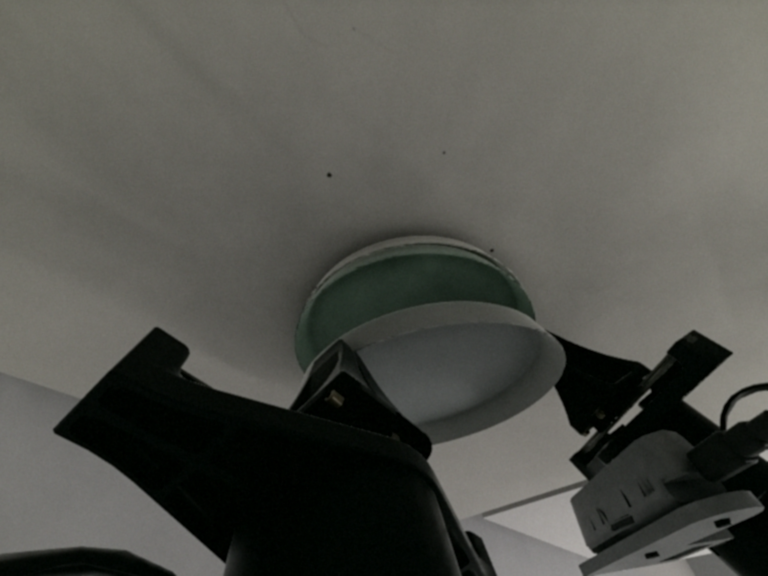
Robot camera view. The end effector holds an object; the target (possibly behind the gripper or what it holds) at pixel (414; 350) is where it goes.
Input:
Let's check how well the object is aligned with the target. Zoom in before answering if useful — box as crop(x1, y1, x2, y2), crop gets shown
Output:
crop(200, 60, 660, 520)
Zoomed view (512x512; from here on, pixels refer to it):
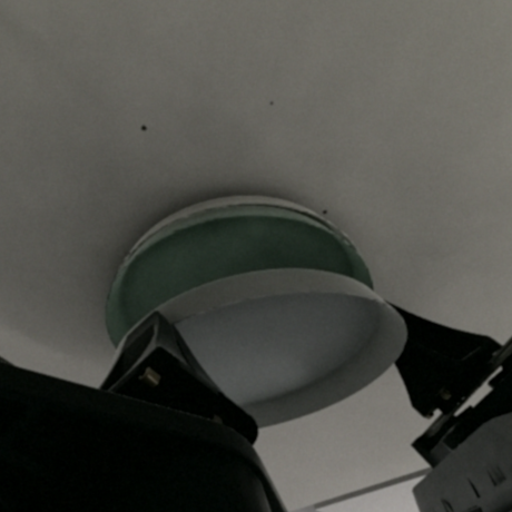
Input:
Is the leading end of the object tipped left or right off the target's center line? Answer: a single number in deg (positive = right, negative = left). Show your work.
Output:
Leading end at (248, 351)
20 mm back along its center line: (255, 379)
If it were straight, that would be at (253, 378)
The difference has a component of 2.2 px right
At about 1.61 px/mm, that's 2.2 / 1.61 = 1.4 mm
Its tail end leans asin(1.4 / 20) = 4° that way, so its leading end points left
So: -4
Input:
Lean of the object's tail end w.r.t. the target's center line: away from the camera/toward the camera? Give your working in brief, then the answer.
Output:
If it were straight, the object would be seen about 55° from end-on
It's seen about 64° from end-on
Its tail end leans 64 - 55 = 9° away from the camera, so its leading end points toward the camera
So: Away
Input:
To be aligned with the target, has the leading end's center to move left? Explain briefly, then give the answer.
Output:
Leading end at (248, 351), target at (238, 323)
Gap along the axis ≈ 22.0 mm
Pushed straight in, it lands at (243, 324)
Its miss has a component of 4.7 px right
Scale that way ≈ 1.42 px/mm
Offset = 4.7 / 1.42 = 3.3 mm
So: Yes
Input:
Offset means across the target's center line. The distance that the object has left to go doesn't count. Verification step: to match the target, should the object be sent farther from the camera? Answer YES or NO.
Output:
NO
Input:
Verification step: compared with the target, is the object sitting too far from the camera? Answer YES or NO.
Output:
YES
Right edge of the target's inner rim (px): (368, 301)
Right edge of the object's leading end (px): (372, 323)
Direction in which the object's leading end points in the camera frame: [-0.15, -0.72, 0.68]
